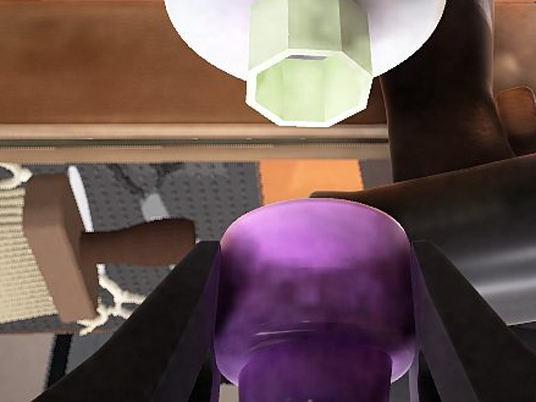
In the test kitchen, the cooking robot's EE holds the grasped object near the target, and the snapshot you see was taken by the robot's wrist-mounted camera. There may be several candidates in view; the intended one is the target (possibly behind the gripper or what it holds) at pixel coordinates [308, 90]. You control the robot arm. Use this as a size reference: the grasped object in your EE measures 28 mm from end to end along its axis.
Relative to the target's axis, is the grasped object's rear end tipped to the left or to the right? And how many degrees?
1 degree left

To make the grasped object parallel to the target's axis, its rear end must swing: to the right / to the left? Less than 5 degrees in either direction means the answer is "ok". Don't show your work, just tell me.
ok

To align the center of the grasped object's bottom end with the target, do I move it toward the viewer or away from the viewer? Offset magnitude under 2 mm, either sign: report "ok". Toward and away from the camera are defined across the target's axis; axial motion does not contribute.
Away

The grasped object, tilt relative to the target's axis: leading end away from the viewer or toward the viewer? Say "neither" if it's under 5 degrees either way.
neither

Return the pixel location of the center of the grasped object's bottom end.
(315, 245)

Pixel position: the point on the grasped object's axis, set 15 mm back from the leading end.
(315, 344)

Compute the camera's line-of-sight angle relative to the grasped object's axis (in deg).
61

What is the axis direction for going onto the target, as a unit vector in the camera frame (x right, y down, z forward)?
[-0.06, -0.79, 0.61]

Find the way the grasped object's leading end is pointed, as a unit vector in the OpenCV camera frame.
[-0.04, -0.78, 0.62]

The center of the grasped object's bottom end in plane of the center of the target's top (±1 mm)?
No

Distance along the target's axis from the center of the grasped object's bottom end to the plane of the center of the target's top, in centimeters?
3.10 cm

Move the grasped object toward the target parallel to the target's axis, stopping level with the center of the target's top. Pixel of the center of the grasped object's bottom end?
(311, 80)
